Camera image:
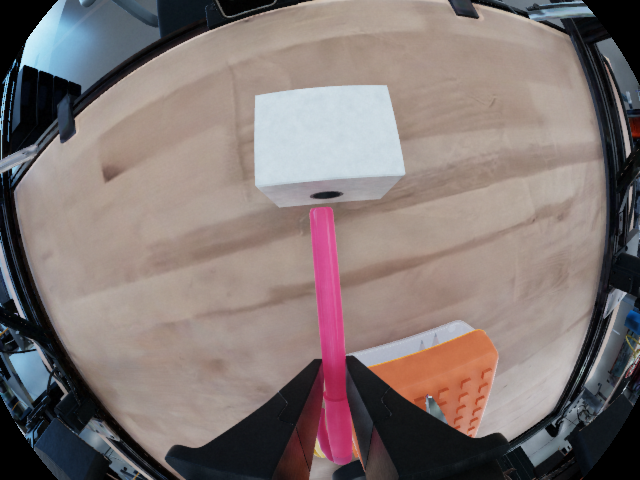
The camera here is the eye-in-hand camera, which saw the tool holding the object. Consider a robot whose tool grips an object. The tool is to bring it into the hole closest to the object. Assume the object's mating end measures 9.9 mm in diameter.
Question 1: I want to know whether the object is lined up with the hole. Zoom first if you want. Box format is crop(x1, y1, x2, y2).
crop(240, 180, 370, 310)
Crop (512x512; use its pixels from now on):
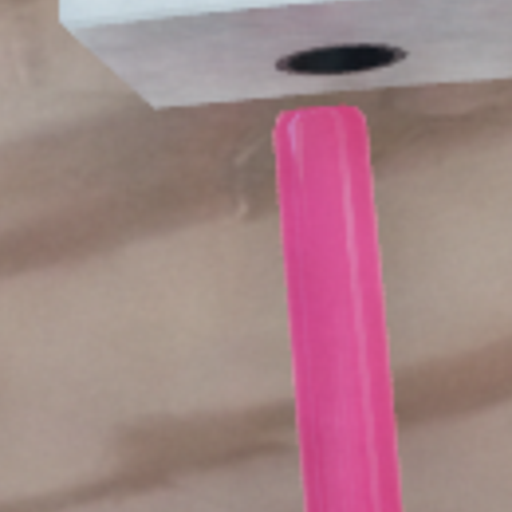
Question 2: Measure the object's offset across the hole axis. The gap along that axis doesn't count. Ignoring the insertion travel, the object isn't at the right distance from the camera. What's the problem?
It's too close to the camera.
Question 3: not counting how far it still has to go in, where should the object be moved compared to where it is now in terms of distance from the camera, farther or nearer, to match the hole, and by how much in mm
farther, 6 mm
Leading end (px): (318, 111)
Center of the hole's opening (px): (341, 60)
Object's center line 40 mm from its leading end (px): (352, 494)
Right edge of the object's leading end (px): (365, 107)
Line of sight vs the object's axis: 84°
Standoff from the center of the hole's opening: 7 mm
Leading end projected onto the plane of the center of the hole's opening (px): (313, 49)
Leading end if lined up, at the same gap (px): (346, 118)
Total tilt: 4°
